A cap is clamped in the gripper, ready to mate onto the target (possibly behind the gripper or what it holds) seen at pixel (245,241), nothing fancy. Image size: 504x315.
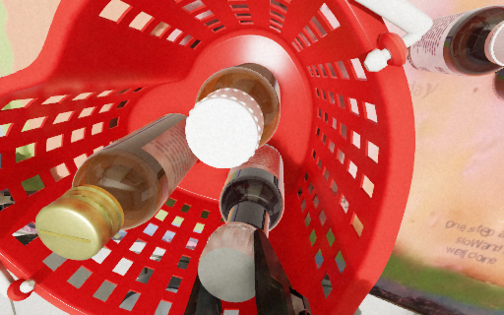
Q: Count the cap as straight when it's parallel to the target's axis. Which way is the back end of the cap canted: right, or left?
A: It's canted left.
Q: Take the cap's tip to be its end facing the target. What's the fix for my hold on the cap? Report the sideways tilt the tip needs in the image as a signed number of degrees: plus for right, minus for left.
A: -4°
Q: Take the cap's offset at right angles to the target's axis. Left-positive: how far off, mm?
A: 2.5 mm
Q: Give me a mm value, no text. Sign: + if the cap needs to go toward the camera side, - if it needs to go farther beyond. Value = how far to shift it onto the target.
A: 2.6
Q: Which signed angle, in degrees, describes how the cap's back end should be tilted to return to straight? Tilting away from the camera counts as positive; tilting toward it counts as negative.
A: +4°
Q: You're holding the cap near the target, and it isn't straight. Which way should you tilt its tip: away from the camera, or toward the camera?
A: toward
